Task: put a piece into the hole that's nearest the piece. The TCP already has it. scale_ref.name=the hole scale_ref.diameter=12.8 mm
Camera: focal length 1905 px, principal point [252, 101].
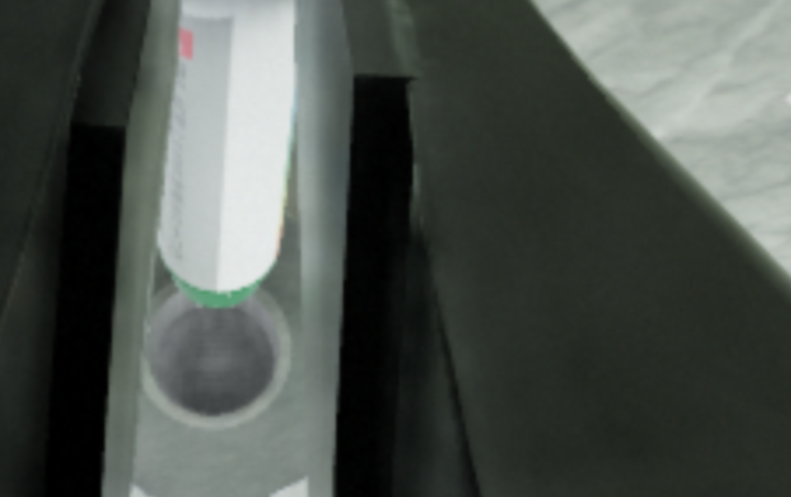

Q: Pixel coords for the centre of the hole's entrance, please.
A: [212, 348]
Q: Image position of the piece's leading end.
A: [217, 264]
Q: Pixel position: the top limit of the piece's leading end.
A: [217, 220]
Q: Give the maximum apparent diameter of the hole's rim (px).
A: 134
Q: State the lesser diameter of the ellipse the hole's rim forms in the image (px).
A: 132
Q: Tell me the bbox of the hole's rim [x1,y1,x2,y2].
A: [146, 282, 279, 416]
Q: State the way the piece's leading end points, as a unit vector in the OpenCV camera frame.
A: [-0.04, 0.44, 0.90]
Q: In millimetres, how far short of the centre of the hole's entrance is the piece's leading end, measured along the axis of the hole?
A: Unclear from nearly end-on: probably 0 to 16 mm. A look from the side would settle it.
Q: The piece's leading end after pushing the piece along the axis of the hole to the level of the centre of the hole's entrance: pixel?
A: [218, 273]
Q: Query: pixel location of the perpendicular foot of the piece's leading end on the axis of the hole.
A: [211, 343]
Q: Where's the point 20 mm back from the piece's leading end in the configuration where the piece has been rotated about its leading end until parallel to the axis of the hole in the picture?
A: [215, 238]
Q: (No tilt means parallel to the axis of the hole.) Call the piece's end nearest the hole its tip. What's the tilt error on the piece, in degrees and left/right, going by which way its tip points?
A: 2° left
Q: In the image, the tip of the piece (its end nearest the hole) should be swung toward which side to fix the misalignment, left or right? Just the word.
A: right
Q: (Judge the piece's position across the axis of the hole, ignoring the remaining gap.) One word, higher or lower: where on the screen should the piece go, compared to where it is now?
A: lower
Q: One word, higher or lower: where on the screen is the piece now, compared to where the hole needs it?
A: higher
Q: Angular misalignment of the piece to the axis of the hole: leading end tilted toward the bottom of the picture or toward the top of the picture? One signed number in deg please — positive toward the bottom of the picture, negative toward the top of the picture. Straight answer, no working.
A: +15
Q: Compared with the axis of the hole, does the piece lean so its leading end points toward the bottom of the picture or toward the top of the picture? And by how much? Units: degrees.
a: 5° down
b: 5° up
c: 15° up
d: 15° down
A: d
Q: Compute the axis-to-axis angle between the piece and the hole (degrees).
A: 15
